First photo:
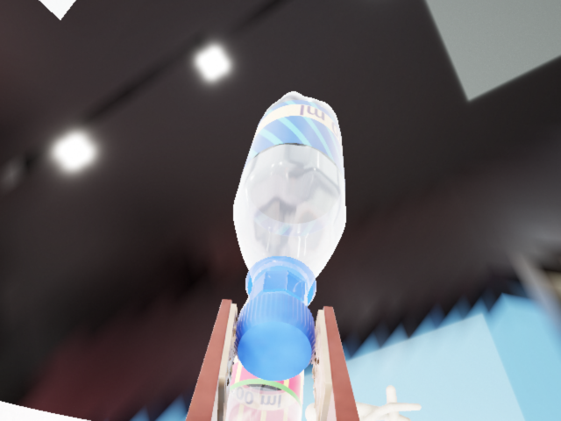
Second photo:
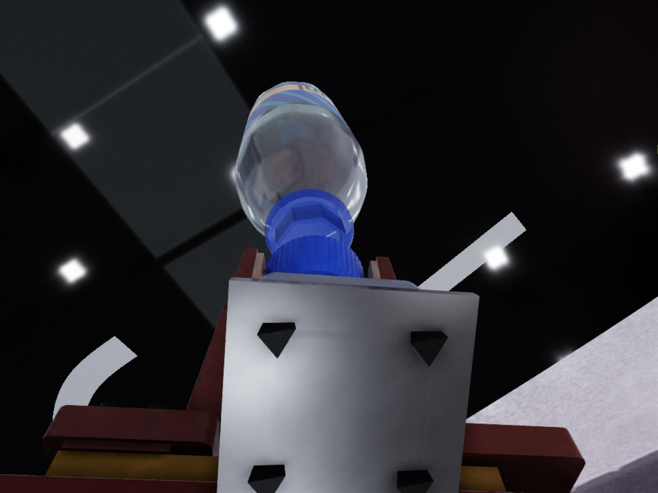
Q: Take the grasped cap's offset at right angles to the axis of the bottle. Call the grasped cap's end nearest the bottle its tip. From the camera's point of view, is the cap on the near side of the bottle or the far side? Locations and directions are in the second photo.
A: The far side.
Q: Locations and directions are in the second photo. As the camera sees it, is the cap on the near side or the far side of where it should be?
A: the far side
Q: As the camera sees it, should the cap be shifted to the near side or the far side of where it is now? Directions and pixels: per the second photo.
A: the near side
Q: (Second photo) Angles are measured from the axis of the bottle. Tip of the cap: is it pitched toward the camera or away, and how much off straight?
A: Toward, 6°
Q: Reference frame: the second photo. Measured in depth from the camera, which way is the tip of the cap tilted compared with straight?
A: Toward the camera
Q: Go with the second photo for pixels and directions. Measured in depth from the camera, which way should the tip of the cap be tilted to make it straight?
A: Away from the camera
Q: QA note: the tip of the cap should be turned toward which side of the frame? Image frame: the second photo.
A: Left
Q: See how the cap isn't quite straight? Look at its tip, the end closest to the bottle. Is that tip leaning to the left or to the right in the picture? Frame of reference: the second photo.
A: Right
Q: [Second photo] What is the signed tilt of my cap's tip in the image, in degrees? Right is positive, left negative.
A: 4°
